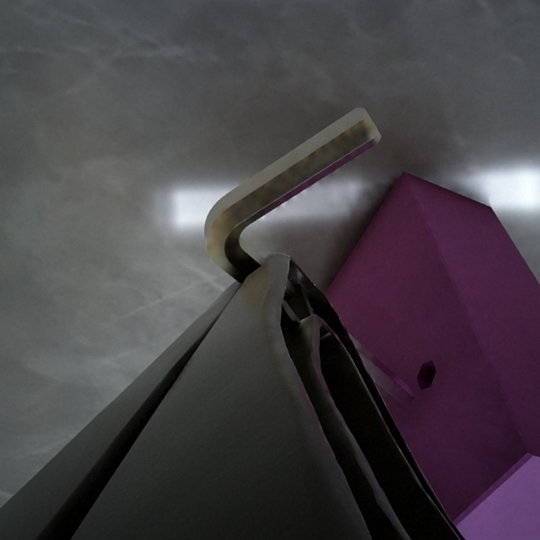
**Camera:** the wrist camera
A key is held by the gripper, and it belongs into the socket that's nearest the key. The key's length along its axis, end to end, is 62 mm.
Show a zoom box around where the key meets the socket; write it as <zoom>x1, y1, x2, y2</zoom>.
<zoom>290, 330, 470, 510</zoom>
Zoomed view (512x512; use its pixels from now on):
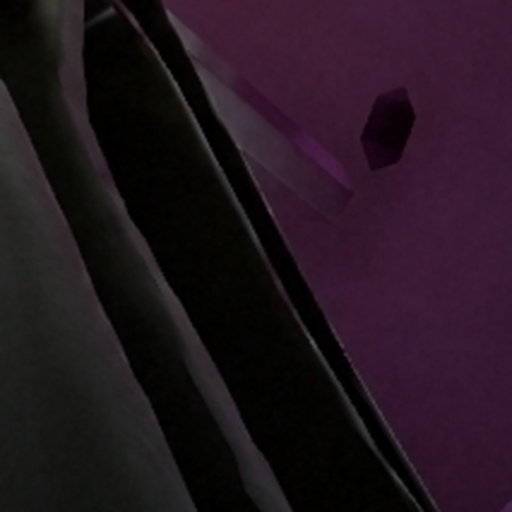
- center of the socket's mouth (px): (387, 128)
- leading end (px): (324, 195)
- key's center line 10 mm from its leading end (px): (261, 140)
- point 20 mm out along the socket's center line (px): (122, 47)
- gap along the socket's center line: 3.8 mm
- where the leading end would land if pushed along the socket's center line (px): (373, 209)
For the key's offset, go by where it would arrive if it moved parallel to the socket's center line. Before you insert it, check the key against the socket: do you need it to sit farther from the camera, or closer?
Farther
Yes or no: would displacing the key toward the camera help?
No
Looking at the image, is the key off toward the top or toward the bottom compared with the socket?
It's off toward the bottom of the image.
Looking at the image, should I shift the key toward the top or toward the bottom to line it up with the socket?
Shift it toward the top of the image.
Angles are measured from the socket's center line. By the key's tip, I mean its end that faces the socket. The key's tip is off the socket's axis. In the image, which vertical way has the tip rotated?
Down
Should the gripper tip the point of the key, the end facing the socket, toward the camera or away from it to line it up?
Toward the camera
